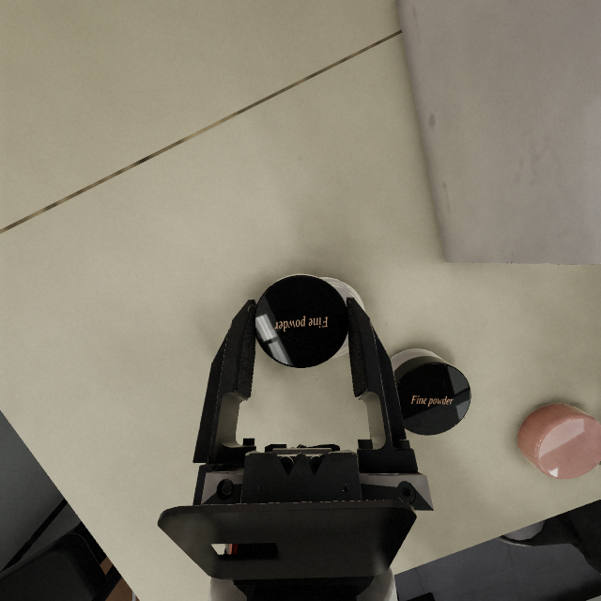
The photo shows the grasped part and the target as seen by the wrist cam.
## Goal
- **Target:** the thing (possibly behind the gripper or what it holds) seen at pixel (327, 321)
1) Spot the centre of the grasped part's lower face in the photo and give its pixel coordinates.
(300, 318)

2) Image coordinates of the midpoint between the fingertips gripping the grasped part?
(300, 300)

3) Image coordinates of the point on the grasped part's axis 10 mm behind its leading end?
(301, 322)

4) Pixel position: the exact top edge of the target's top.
(328, 282)

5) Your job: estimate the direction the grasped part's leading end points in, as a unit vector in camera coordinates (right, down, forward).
[-0.01, -0.16, 0.99]

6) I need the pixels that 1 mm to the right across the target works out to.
1.6

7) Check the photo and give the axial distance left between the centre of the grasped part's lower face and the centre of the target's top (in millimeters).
5.8 mm

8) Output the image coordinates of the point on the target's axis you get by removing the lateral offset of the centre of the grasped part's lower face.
(329, 324)

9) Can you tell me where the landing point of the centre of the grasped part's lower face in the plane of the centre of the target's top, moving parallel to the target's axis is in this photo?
(300, 316)

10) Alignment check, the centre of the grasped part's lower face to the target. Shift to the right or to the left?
Right

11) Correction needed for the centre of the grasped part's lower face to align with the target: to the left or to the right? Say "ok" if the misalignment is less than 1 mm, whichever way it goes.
Right

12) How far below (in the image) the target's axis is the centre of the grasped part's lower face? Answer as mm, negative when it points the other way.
-3.8

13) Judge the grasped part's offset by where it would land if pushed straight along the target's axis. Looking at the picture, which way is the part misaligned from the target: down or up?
Up

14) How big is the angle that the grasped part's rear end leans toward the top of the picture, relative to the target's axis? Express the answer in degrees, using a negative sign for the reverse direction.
0.3

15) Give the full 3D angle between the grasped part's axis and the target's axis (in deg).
0.4°
